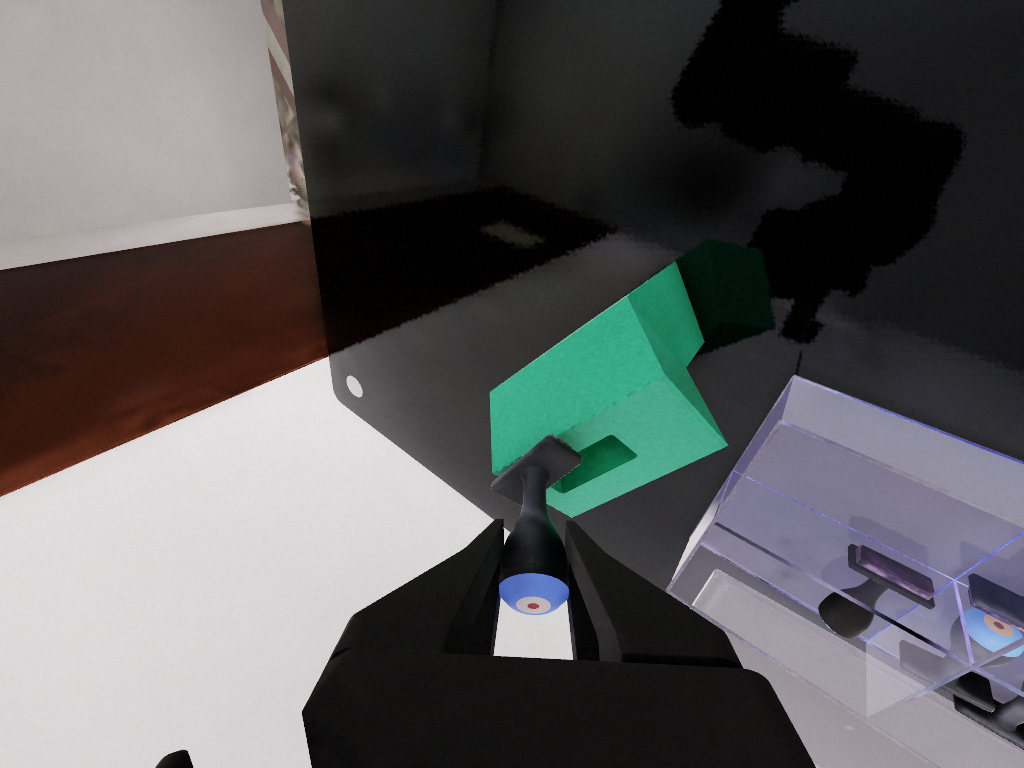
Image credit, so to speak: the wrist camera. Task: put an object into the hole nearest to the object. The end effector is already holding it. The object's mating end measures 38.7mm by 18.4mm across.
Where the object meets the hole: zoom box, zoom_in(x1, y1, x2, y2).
zoom_in(340, 290, 750, 700)
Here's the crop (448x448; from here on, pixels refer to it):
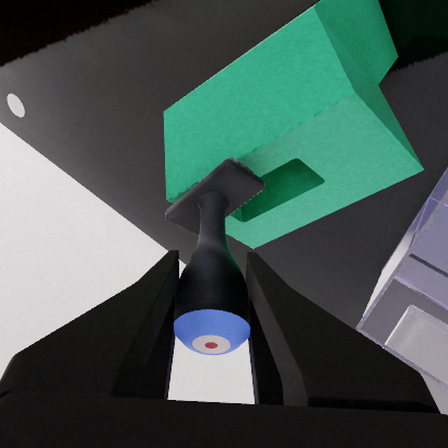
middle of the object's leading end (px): (213, 186)
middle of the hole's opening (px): (267, 192)
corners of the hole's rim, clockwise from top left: (210, 203), (297, 157), (326, 181), (243, 223)
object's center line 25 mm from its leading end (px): (212, 240)
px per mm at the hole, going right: 2.4
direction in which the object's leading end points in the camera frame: [0.06, -0.59, 0.80]
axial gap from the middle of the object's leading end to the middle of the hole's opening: 0.39 cm
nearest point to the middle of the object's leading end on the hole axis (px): (269, 200)
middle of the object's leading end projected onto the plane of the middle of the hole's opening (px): (212, 178)
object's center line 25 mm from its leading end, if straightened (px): (220, 245)
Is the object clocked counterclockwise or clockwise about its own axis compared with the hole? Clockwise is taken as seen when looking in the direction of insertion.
counterclockwise
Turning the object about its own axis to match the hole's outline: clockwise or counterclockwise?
clockwise
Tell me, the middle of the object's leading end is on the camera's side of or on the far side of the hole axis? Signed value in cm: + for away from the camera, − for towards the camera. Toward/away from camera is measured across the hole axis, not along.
-1.61
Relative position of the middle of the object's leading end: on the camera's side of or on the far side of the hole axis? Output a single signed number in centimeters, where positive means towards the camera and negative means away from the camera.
1.61
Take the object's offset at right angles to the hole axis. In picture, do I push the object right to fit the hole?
Yes
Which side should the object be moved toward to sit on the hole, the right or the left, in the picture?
right
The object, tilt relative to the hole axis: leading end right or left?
right
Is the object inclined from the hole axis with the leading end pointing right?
yes
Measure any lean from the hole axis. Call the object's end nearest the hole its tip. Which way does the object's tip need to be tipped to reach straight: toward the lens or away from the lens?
Toward the lens, by 9°.
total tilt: 10 deg
